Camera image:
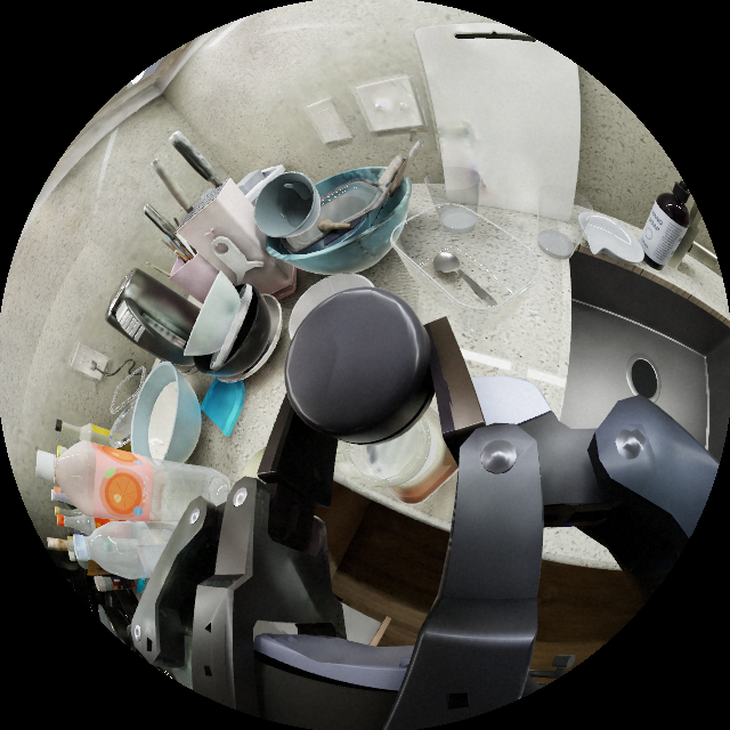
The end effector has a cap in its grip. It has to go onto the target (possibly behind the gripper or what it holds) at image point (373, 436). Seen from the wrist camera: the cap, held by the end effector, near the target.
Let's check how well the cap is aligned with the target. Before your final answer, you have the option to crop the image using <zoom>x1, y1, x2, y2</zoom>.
<zoom>230, 330, 510, 610</zoom>
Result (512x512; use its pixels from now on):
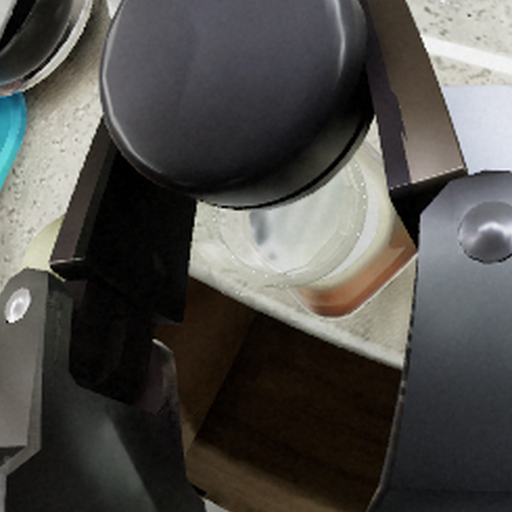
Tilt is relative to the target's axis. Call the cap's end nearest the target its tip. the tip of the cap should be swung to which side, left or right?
left
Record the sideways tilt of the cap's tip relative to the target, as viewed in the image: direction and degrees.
Right, 6°
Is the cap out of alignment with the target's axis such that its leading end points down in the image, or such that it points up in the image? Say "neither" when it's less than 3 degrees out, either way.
neither
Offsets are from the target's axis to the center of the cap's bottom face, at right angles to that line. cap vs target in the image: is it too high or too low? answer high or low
high
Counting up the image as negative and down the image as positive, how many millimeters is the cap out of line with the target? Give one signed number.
-15 mm
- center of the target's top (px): [261, 194]
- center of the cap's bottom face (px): [253, 79]
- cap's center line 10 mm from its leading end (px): [223, 55]
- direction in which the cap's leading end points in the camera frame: [0.42, 0.35, 0.83]
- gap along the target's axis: 22 mm
